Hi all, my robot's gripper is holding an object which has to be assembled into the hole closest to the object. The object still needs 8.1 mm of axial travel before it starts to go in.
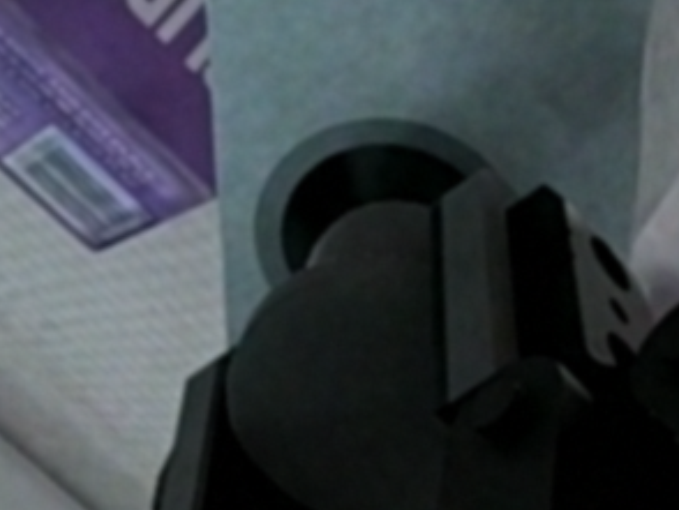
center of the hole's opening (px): (387,242)
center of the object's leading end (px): (400,279)
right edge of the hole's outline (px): (493,264)
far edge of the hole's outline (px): (369,331)
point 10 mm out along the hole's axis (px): (378,283)
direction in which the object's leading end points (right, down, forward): [0.07, -0.51, 0.86]
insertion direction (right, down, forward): [0.07, -0.52, 0.85]
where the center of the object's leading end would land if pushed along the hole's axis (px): (407,246)
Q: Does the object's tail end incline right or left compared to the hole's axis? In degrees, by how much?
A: 0 degrees
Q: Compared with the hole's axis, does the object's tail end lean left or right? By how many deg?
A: 0 degrees
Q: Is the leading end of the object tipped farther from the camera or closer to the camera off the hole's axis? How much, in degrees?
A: 0 degrees
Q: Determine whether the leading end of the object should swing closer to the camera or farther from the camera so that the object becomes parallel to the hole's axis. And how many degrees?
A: 0 degrees
